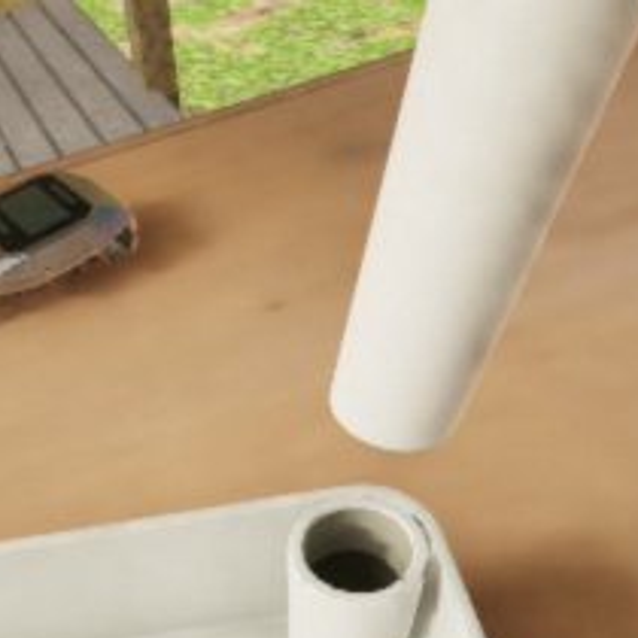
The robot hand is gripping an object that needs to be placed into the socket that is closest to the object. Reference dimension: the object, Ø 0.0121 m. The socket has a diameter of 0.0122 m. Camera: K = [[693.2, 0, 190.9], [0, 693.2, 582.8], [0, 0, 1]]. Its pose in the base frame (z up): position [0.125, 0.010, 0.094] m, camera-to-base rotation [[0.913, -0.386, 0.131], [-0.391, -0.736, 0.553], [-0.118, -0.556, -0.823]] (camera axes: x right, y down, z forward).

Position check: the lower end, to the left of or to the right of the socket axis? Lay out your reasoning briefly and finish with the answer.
Lower end at (393, 407), socket at (358, 546)
Gap along the axis ≈ 18.9 mm
Pushed straight in, it lands at (373, 530)
Its miss has a component of 12.6 px to the right
Scale that way ≈ 8.8 px/mm
Offset = 12.6 / 8.8 = 1.4 mm
Answer: Right
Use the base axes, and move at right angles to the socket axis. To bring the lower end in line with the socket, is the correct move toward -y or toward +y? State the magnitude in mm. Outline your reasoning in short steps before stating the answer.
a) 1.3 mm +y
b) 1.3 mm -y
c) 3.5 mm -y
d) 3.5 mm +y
Move to the right ≈ -1.4 mm, along [0.79, -0.61, 0.00]
Move away from the viewer ≈ -2.7 mm, along [0.61, 0.79, 0.00]
y: -1.4 × -0.61 + -2.7 × 0.79 = -1.3 mm
Answer: b
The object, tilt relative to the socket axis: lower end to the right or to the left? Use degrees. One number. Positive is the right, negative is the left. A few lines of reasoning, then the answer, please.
Lower end at (393, 407)
20 mm back along its center line: (468, 191)
If it were straight, that would be at (427, 194)
The difference has a component of 41.7 px to the right
At about 14.65 px/mm, that's 41.7 / 14.65 = 2.8 mm
Its top leans asin(2.8 / 20) = 8° that way, so its lower end points to the left
Answer: -8
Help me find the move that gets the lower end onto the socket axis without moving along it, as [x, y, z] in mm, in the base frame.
[-2.8, -1.3, 0.0]
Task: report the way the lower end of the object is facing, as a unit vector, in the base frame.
[-0.14, 0.05, -0.99]
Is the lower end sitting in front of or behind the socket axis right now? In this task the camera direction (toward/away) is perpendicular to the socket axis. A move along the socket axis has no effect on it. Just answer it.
Behind
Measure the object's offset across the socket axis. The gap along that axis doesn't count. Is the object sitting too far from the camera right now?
Yes
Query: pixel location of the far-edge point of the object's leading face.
(398, 367)
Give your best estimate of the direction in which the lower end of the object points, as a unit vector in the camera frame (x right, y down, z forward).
[-0.03, 0.56, 0.82]
